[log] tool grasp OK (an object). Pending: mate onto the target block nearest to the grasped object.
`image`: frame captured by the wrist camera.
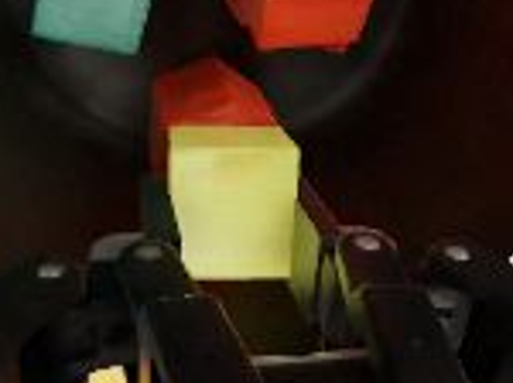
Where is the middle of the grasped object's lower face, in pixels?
(223, 183)
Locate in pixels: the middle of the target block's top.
(221, 167)
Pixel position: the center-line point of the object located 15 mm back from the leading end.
(228, 199)
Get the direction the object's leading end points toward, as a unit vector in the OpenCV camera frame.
[0.06, -0.29, 0.96]
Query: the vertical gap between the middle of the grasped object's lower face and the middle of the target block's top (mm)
13.1 mm
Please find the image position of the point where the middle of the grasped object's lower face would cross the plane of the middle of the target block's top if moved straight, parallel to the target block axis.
(217, 160)
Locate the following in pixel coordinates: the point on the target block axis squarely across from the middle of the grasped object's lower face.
(228, 191)
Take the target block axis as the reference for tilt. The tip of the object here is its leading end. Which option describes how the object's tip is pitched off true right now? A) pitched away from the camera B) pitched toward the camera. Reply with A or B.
A
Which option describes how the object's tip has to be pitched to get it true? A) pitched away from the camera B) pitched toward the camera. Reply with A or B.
B
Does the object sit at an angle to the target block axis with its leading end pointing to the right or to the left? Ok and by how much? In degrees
0 deg
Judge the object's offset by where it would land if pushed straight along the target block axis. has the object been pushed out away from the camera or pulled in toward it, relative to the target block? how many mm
pulled in toward the camera, 2.7 mm
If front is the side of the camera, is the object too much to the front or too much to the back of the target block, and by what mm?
Too much to the front, 2.7 mm.
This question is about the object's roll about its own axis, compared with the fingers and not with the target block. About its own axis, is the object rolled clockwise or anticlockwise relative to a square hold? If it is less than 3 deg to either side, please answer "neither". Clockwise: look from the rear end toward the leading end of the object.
neither
